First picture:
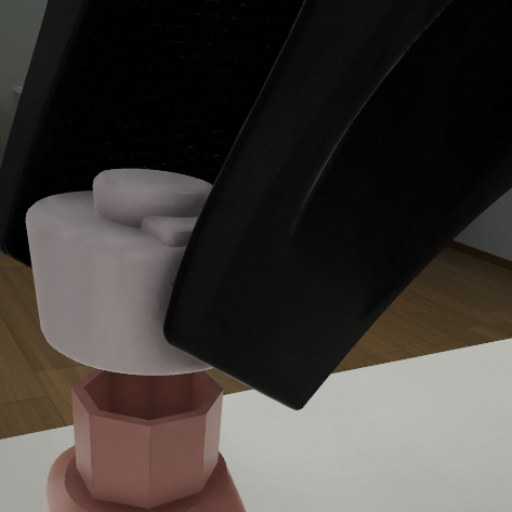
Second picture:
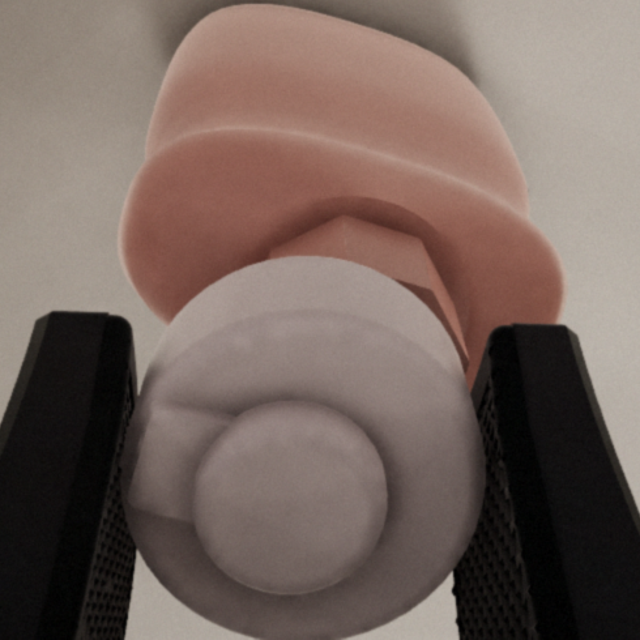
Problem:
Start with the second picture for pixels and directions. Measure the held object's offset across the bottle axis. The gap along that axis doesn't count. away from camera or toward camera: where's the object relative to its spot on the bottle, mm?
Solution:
toward camera, 2.6 mm

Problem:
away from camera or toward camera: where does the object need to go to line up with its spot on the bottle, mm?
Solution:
away from camera, 2.6 mm

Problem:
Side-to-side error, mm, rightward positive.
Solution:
-4.3 mm

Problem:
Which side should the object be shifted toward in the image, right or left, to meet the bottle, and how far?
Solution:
Right, 4.3 mm

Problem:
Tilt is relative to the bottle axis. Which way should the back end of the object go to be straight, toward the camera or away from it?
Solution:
Away from the camera, by 3°.

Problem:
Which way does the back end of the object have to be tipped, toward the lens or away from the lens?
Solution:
Away from the lens
